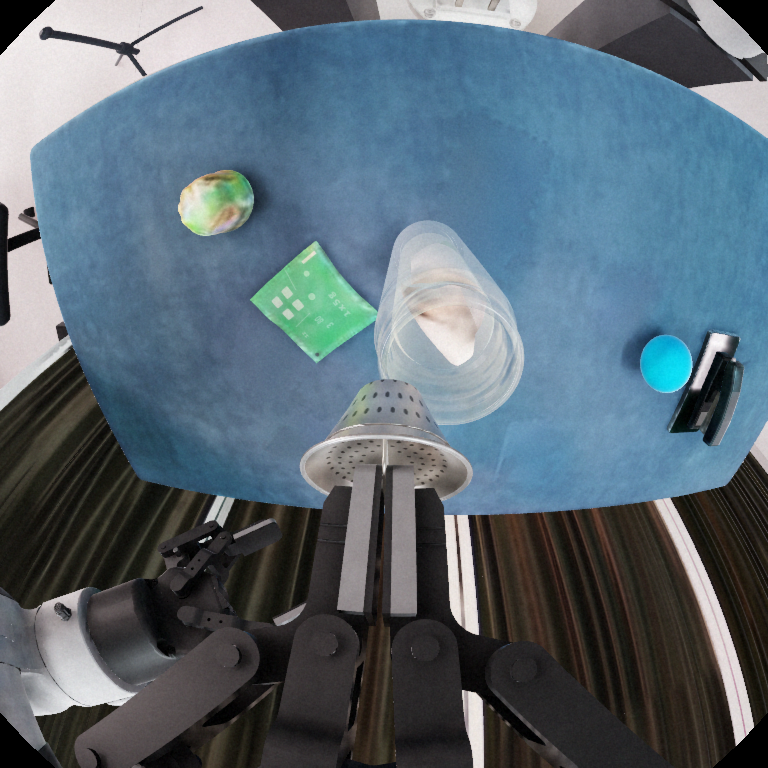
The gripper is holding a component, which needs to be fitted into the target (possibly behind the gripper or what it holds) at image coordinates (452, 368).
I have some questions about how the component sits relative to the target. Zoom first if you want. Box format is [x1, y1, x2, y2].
[200, 160, 650, 610]
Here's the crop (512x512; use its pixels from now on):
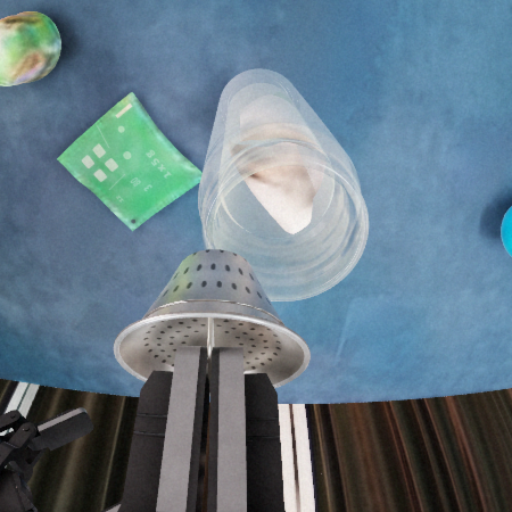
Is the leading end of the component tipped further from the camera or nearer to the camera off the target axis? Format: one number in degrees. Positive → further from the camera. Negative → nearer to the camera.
-17
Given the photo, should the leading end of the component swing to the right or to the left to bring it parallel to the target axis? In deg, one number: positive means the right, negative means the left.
-1
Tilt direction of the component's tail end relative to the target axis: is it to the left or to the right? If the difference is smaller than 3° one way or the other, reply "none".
none
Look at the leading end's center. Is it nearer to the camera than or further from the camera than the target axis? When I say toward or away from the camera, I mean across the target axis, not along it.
nearer
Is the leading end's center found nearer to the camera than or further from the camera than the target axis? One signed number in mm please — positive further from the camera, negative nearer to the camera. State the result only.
-3.4
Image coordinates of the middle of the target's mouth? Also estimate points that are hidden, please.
(287, 237)
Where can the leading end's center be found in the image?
(215, 272)
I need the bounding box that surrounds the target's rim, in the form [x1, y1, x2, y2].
[211, 166, 360, 296]
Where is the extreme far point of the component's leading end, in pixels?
(219, 294)
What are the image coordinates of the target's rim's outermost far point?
(286, 296)
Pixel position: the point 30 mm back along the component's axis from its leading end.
(210, 375)
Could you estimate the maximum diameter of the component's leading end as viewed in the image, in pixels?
77 px
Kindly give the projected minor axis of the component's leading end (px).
46 px
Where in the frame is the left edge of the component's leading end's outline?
(177, 274)
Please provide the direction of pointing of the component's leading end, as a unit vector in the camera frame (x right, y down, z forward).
[0.05, -0.77, 0.64]
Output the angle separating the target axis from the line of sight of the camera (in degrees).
31°
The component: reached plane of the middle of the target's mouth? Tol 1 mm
no
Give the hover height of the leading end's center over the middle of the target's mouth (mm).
22.7 mm
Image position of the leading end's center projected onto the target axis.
(294, 279)
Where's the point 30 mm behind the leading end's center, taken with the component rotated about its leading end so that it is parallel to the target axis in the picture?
(207, 354)
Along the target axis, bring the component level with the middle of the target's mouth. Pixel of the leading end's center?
(219, 231)
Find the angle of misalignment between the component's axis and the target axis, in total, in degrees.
17°
